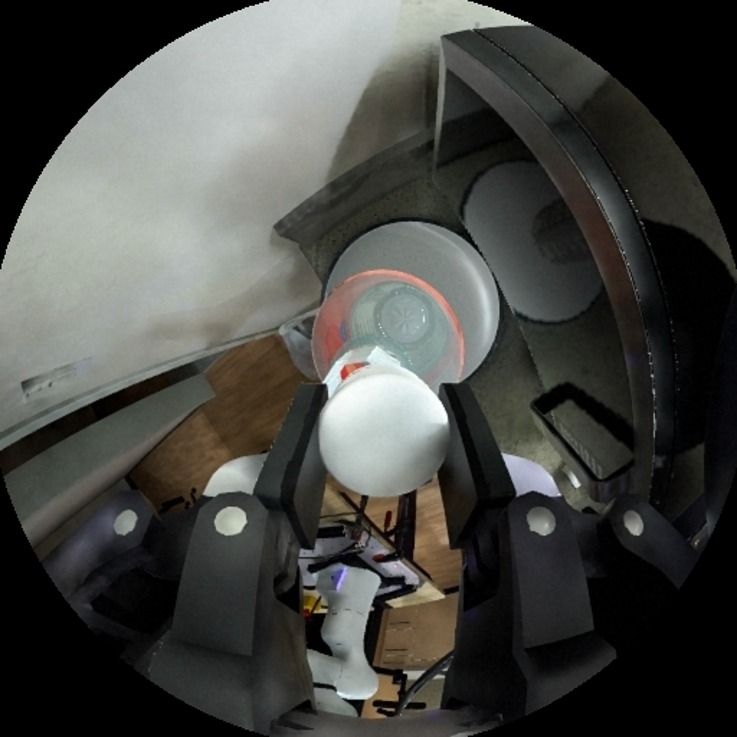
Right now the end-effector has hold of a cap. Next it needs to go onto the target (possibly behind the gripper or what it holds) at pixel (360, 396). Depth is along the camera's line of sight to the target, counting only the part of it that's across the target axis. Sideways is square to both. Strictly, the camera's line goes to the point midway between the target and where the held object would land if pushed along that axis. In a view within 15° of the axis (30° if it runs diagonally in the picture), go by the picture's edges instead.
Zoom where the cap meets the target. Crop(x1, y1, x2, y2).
crop(270, 280, 490, 500)
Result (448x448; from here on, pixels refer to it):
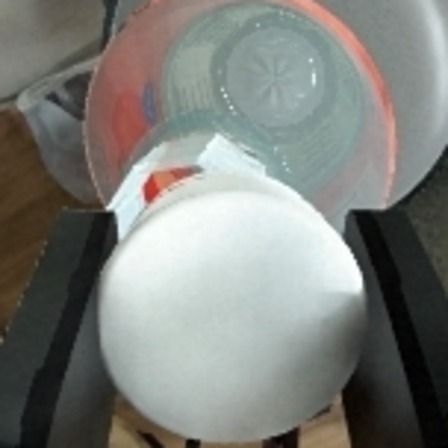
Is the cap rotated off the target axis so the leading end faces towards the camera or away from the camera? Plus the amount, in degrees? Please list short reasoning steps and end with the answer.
Leading end at (228, 278)
20 mm back along its center line: (230, 329)
If it were straight, that would be at (205, 357)
The difference has a component of 32.5 px towards the camera
At about 7.68 px/mm, that's 32.5 / 7.68 = 4.2 mm
Its rear end leans asin(4.2 / 20) = 12° that way, so its leading end points away from the camera
Final answer: Away, 12°
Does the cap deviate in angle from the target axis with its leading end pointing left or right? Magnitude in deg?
Left, 3°
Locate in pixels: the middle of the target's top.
(183, 237)
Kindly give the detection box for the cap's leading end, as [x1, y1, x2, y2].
[120, 169, 336, 376]
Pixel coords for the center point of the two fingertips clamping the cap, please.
(231, 267)
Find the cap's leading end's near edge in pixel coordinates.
(269, 176)
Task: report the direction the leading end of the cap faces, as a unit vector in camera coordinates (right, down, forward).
[0.04, -0.09, 0.99]
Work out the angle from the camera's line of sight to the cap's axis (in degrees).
16°
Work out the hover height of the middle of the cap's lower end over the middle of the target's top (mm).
4.3 mm
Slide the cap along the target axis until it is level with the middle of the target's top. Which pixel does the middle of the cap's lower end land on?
(232, 266)
